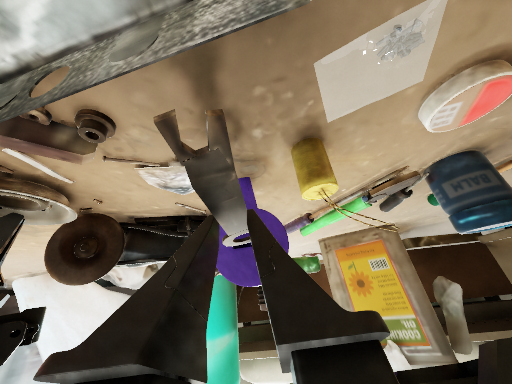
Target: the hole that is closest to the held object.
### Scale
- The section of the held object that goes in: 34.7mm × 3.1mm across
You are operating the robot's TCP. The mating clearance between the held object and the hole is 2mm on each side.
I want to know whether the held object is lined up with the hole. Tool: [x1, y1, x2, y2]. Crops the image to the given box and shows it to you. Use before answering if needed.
[190, 160, 320, 290]
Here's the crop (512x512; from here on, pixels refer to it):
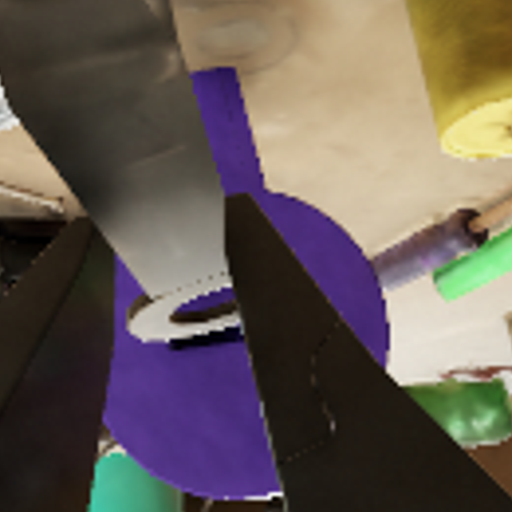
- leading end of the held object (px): (226, 319)
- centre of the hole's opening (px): (235, 329)
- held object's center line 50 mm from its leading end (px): (196, 253)
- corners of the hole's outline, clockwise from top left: (166, 325), (302, 307), (306, 332), (167, 351)
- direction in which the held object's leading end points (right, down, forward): [0.07, 0.47, 0.88]
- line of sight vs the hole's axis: 14°

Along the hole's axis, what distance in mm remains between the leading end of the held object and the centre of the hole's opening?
Unclear when looking along the axis: probably 28 to 51 mm. A side view would settle it.
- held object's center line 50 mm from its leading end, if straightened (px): (189, 259)
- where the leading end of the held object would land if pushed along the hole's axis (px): (241, 344)

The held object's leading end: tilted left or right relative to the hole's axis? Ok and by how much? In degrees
left, 1°

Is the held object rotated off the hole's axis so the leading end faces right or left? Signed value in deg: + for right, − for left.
-1

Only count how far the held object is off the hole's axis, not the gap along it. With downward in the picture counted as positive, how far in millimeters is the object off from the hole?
+4.2 mm

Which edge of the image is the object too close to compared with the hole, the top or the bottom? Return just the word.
bottom

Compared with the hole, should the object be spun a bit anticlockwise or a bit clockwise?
clockwise

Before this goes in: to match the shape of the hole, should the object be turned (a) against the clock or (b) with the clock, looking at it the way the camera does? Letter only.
b

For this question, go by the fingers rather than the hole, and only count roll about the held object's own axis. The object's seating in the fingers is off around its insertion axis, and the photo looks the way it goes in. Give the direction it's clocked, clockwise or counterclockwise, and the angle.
counterclockwise, 11°

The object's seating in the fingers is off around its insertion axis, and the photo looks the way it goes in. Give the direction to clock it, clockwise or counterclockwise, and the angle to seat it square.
clockwise, 11°

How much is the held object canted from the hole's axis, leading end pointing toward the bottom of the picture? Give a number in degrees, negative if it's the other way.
1

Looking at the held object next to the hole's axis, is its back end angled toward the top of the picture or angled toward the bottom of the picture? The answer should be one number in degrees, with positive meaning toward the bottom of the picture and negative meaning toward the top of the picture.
-1
